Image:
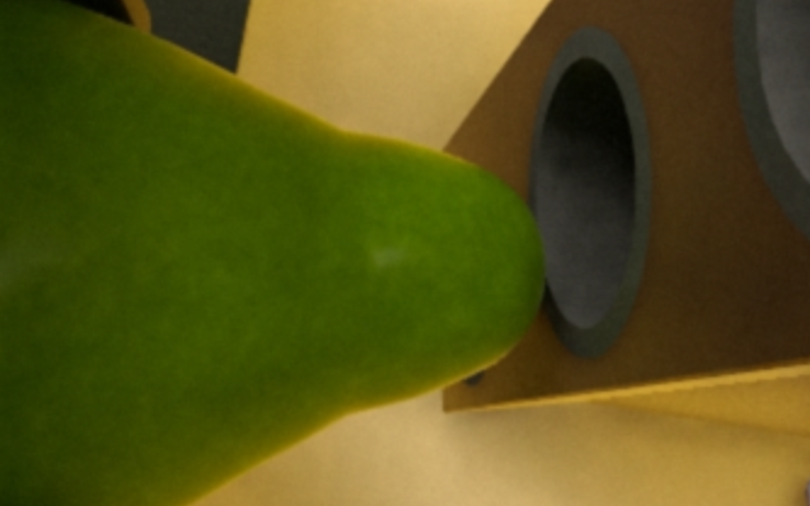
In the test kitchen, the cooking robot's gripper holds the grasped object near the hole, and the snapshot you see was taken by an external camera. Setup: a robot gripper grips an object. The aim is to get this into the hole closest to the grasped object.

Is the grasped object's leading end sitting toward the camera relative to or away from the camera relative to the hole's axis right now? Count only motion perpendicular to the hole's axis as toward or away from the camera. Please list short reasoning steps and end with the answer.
Leading end at [536, 265], hole at [579, 193]
Gap along the axis ≈ 3.3 mm
Pushed straight in, it lands at [558, 265]
Its miss has a component of 21.5 px away from the camera
Scale that way ≈ 2.48 px/mm
Offset = 21.5 / 2.48 = 8.7 mm
Final answer: away
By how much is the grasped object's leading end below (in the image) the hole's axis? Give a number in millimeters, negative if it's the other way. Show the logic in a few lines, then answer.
Leading end at [536, 265], hole at [579, 193]
Gap along the axis ≈ 3.3 mm
Pushed straight in, it lands at [558, 265]
Its miss has a component of 71.9 px down in the image
Scale that way ≈ 7.03 px/mm
Offset = 71.9 / 7.03 = 10.2 mm
Final answer: 10.2
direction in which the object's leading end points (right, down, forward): [0.91, -0.01, 0.41]
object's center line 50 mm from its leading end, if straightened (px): [146, 275]
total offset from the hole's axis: 13.4 mm
